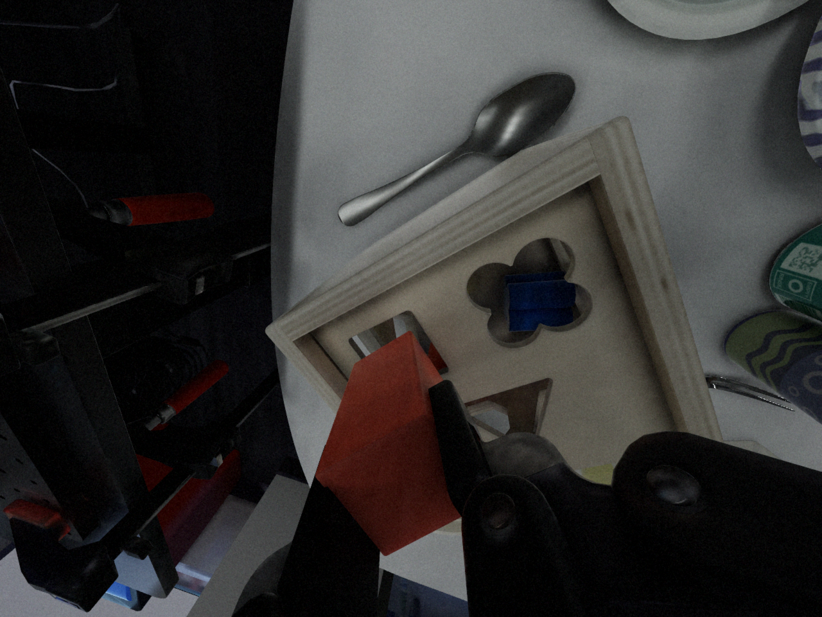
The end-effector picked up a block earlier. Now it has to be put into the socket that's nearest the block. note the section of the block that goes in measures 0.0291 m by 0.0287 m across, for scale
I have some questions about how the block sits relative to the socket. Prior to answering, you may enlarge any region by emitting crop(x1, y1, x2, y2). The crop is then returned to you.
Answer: crop(180, 260, 530, 610)
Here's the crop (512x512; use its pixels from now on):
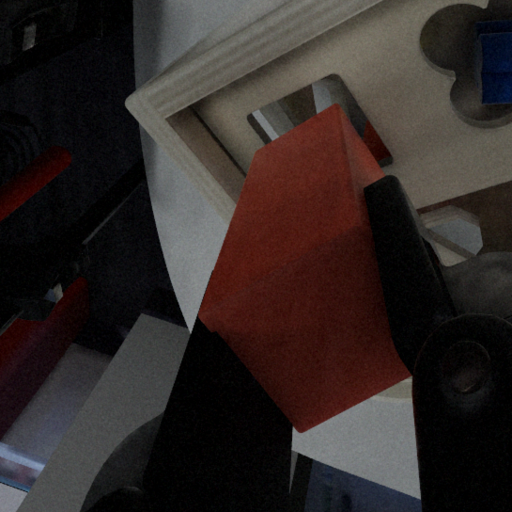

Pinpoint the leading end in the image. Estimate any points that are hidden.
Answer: (321, 164)

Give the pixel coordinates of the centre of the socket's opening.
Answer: (319, 139)

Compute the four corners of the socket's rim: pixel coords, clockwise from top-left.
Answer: (244, 116), (336, 71), (396, 162), (304, 196)

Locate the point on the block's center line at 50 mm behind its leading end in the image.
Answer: (323, 290)

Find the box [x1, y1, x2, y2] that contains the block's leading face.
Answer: [253, 100, 387, 225]

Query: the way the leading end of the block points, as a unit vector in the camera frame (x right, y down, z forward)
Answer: [-0.05, -0.23, 0.97]

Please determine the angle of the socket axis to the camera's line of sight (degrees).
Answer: 37.4°

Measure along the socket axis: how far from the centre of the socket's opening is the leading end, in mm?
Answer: 7.8 mm

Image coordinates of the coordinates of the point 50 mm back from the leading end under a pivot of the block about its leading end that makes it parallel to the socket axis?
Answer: (267, 332)

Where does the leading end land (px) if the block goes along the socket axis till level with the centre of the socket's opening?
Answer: (327, 148)

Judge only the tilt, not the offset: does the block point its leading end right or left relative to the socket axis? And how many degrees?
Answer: Left, 8.0°

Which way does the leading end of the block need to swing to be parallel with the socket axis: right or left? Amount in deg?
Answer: Right, 8.0°

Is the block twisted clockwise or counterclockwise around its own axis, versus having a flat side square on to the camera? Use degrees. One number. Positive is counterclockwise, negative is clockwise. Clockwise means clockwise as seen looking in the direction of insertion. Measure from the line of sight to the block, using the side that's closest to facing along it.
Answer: 31.6

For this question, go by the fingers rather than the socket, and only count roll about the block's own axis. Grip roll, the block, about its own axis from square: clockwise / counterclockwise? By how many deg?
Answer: Counterclockwise, 2.2°

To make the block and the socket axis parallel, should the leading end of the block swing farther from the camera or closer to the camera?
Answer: Closer

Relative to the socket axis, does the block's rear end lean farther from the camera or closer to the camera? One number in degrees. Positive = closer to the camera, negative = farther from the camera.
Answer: 16.1

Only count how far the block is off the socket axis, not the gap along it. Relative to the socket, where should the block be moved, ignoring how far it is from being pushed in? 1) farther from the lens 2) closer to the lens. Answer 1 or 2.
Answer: 2
